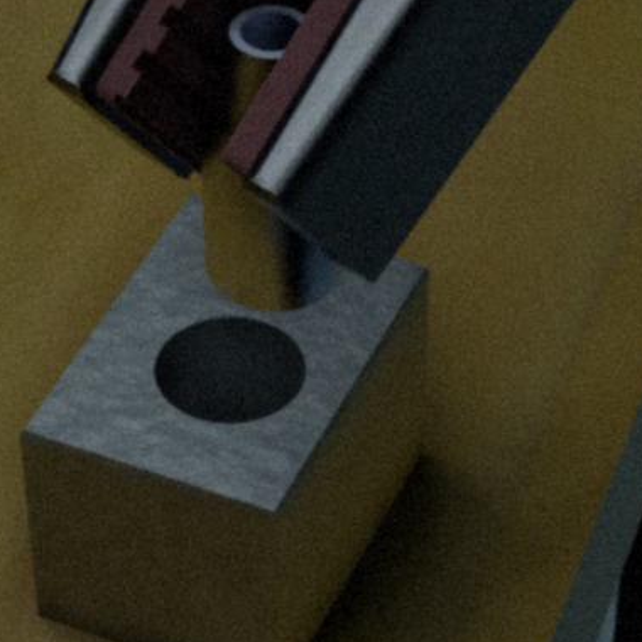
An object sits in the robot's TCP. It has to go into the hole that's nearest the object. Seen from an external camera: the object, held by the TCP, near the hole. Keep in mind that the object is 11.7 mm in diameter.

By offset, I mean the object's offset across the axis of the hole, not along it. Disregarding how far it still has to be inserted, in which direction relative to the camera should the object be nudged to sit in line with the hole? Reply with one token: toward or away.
away

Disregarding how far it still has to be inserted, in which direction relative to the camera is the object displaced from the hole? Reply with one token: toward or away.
toward

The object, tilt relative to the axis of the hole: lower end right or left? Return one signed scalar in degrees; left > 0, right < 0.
0

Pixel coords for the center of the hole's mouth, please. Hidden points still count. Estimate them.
[230, 369]

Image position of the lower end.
[274, 267]

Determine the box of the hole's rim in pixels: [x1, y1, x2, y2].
[154, 316, 306, 423]

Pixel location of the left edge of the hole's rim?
[154, 370]

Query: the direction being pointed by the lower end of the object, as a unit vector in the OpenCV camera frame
[-0.05, 0.66, 0.75]

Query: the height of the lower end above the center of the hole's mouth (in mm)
17.4 mm

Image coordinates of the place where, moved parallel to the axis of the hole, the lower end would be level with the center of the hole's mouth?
[276, 411]

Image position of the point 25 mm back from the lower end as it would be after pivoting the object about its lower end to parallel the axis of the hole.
[270, 33]
